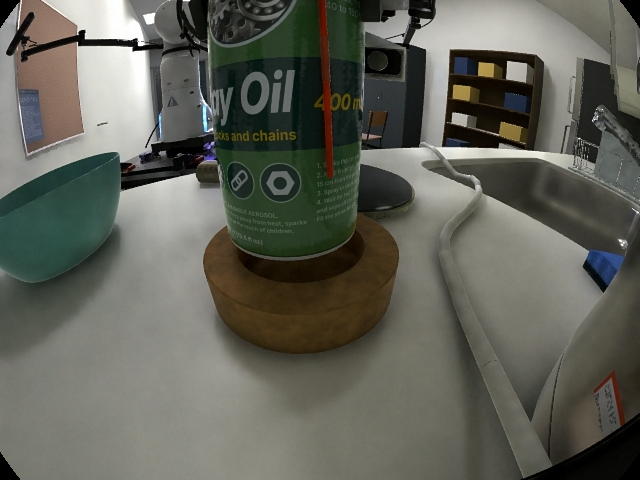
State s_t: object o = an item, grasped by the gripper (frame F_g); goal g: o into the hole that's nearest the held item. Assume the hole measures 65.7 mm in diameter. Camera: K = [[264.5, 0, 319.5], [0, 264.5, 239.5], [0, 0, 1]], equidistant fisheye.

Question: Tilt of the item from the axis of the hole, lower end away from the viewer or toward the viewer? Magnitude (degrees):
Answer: 1° away

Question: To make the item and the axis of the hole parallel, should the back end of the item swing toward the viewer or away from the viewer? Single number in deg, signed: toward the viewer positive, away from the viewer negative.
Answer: -1

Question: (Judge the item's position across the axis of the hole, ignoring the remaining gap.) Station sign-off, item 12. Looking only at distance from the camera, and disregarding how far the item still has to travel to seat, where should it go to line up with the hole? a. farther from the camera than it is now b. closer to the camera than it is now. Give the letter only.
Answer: b
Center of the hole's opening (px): [300, 241]
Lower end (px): [292, 225]
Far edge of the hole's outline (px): [298, 214]
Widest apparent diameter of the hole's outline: 128 px
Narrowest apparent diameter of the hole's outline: 68 px
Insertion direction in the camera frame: [0.00, 0.86, 0.51]
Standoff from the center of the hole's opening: 7.6 mm
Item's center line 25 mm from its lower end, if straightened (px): [289, 178]
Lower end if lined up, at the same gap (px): [299, 228]
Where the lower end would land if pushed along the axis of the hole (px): [292, 238]
